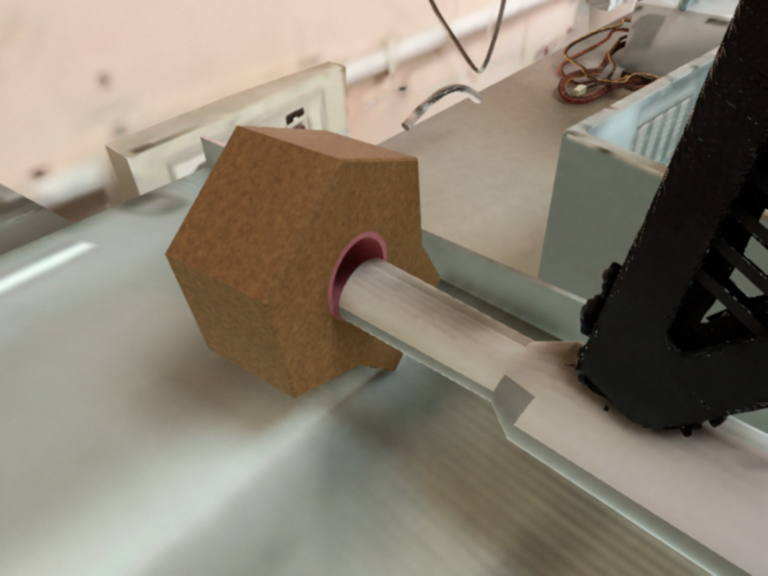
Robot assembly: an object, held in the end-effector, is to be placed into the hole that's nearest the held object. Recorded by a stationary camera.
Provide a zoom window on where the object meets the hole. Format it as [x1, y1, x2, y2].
[240, 110, 630, 500]
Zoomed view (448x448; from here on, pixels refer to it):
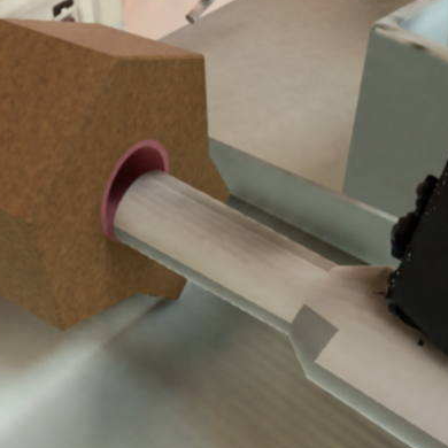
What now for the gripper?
Tilt the object's rear end 5.3° toward the top of the picture, pivoting on its leading end. Shift the object 2.4 mm toward the top of the picture. Then push it straight in.
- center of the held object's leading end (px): (141, 205)
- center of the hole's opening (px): (137, 190)
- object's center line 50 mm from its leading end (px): (371, 337)
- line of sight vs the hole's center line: 60.8°
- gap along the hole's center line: 2.5 mm
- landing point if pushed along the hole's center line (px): (131, 201)
